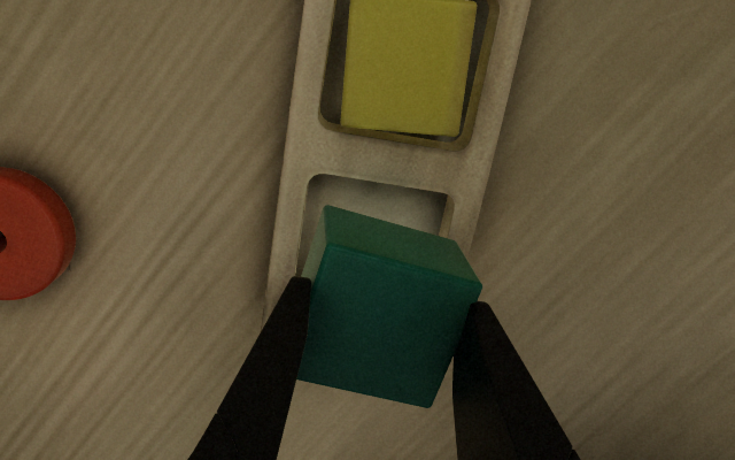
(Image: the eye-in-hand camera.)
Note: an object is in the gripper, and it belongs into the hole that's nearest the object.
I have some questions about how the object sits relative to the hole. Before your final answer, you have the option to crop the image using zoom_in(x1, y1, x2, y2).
zoom_in(250, 70, 590, 410)
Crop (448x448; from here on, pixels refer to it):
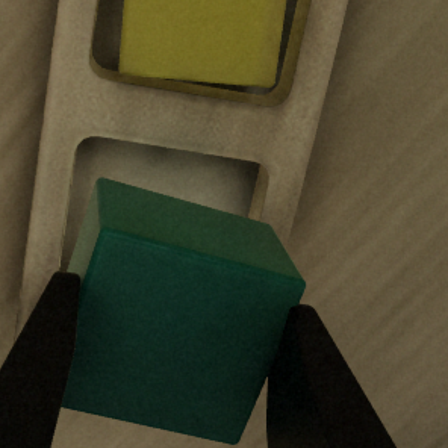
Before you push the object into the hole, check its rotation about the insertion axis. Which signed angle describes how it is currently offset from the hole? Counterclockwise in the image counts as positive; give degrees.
-8°
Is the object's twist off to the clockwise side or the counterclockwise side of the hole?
clockwise
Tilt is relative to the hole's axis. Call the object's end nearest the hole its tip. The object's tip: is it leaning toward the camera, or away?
toward
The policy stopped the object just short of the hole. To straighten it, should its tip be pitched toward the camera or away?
Its tip should be pitched away from the camera.
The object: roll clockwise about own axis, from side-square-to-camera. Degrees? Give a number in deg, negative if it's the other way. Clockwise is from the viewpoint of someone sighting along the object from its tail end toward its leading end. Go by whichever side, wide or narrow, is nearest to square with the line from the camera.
30
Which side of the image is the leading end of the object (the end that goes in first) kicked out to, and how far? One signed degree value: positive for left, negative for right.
4°
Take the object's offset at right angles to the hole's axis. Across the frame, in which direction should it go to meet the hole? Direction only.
right
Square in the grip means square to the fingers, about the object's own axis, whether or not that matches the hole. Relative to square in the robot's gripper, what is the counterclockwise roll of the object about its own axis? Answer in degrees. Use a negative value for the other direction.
-8
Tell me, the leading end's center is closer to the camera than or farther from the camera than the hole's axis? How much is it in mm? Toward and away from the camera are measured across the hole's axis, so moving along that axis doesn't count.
closer, 0.1 mm
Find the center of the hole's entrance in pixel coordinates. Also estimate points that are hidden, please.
(159, 239)
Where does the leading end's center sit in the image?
(159, 276)
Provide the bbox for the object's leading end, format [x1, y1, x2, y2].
[47, 173, 273, 368]
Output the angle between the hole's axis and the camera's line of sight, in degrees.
21°
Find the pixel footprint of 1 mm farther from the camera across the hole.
4.5
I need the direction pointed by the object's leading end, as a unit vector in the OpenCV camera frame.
[-0.09, -0.36, 0.93]
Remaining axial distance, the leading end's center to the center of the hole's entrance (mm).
19.3 mm
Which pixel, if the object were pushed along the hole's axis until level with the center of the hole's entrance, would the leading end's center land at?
(156, 239)
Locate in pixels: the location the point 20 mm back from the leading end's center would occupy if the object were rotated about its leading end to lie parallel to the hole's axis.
(163, 327)
